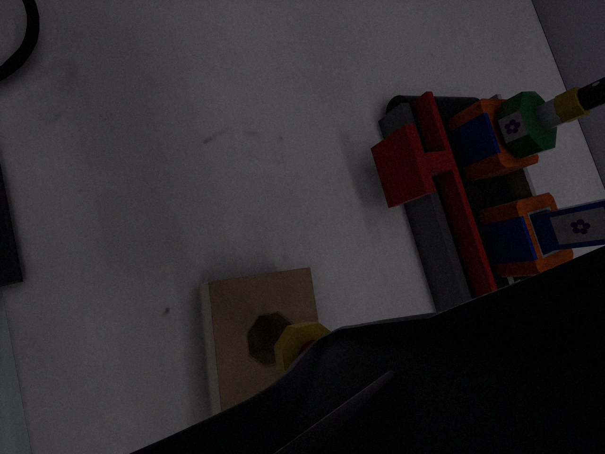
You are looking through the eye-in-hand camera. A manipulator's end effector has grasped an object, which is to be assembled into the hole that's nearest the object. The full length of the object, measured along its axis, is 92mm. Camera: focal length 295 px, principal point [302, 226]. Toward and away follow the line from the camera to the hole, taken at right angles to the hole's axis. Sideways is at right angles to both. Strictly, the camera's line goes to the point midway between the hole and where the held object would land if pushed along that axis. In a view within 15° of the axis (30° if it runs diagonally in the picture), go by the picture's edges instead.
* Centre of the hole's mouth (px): [271, 338]
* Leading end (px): [289, 346]
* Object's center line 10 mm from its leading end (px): [296, 349]
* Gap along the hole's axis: 24 mm
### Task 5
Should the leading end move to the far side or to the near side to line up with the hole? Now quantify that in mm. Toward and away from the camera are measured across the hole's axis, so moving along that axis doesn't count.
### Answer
0 mm
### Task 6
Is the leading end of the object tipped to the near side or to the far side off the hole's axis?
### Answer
Far side
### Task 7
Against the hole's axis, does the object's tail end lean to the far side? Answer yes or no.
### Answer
No
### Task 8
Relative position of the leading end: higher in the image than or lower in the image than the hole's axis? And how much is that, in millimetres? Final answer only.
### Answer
0 mm
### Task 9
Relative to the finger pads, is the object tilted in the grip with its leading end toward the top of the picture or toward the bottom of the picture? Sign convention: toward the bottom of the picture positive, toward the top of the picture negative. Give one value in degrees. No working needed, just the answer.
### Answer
0
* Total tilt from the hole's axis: 7°
